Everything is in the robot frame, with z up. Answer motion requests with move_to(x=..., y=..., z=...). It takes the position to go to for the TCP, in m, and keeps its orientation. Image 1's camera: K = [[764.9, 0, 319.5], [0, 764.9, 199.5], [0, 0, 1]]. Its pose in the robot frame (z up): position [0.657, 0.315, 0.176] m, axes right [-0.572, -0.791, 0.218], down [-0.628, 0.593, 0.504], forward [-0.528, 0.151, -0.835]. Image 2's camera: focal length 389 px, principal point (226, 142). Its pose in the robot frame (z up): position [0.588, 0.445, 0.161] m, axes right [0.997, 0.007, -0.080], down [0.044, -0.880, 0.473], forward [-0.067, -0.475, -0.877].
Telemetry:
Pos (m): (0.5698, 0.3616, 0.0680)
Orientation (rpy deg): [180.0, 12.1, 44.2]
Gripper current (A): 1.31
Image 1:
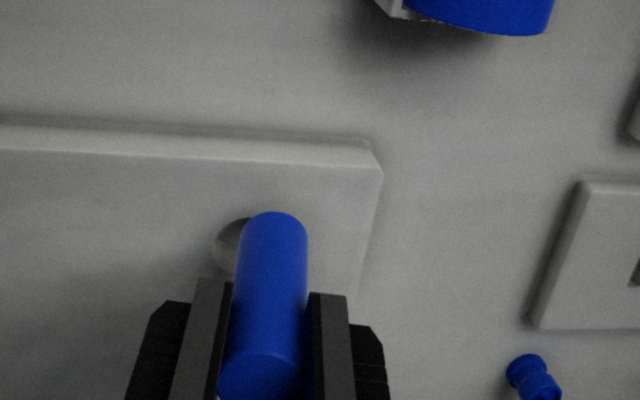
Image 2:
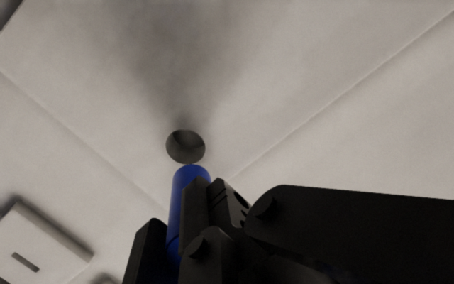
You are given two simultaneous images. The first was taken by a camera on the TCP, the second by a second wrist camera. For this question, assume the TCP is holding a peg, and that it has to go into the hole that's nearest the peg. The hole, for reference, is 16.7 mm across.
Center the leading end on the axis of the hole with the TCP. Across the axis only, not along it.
move_to(x=0.5655, y=0.3709, z=0.0680)

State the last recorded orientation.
[180.0, 12.1, 44.2]
